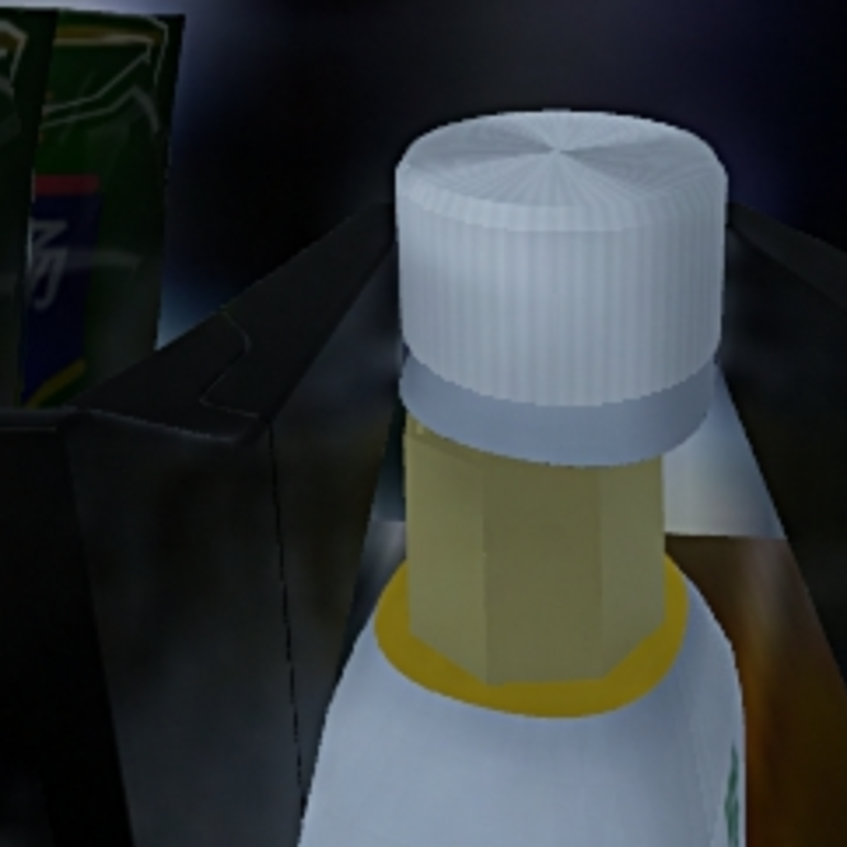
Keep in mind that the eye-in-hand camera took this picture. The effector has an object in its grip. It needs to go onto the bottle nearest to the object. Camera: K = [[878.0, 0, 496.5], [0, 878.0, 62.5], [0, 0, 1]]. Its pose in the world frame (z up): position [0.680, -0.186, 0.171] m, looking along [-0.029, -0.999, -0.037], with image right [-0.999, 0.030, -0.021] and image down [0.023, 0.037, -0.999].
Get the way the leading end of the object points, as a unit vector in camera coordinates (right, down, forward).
[0.02, 0.98, 0.21]
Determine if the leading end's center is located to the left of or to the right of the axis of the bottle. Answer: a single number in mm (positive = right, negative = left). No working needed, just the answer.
3.5
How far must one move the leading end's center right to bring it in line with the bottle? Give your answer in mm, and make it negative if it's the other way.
-3.5
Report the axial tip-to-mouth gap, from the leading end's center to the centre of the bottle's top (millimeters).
5.2 mm
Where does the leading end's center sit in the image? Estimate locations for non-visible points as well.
x=559, y=364
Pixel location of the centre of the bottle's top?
x=530, y=406
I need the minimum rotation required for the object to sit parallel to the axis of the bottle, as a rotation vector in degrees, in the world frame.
[10, 0, 0]
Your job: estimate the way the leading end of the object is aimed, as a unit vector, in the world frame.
[0.00, -0.17, -0.99]
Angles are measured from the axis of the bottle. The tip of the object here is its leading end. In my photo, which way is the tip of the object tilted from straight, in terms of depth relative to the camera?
Away from the camera
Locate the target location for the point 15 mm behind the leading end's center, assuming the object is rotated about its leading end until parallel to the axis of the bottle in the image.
x=556, y=238
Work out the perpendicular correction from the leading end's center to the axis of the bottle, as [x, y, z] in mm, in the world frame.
[3.5, -0.5, 0.0]
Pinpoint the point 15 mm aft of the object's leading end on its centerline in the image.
x=558, y=245
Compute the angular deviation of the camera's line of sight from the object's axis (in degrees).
59°
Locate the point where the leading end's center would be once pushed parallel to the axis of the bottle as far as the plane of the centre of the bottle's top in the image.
x=559, y=407
